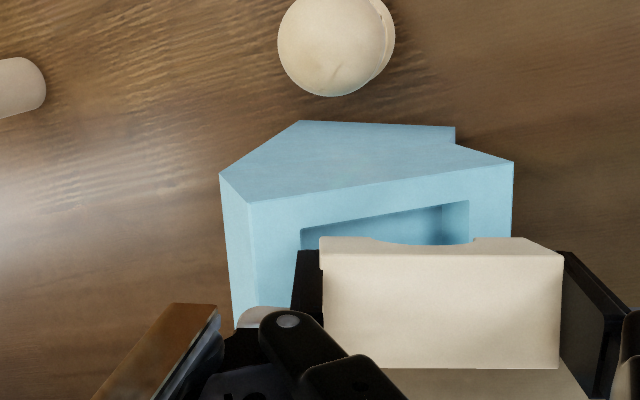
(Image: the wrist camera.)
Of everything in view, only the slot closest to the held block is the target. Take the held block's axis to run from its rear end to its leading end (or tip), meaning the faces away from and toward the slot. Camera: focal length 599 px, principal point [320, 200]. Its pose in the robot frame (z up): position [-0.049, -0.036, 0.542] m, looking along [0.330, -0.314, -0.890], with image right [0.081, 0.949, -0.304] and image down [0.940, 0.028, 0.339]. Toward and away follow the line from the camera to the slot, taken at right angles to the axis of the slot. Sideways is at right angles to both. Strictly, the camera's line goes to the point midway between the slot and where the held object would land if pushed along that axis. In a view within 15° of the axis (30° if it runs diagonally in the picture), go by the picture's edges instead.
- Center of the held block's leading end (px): [421, 284]
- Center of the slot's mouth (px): [389, 256]
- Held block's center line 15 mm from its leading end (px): [430, 297]
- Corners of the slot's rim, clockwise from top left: [299, 228], [469, 199], [467, 279], [305, 316]
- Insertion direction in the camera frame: [-0.35, -0.25, 0.90]
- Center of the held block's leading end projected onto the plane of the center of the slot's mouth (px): [386, 258]
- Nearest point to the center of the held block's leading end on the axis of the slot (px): [425, 282]

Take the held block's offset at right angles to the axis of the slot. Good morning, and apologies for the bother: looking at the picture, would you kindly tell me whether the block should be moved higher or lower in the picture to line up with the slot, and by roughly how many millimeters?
Higher, by 1 mm

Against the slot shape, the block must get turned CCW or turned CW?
CCW

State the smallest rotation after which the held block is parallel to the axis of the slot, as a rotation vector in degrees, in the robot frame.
[-19, 9, -8]

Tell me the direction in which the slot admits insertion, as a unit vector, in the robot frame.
[0.03, -0.62, -0.78]

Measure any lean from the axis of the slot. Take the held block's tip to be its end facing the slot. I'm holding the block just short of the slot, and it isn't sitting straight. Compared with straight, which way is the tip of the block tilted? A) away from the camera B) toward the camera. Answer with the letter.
A
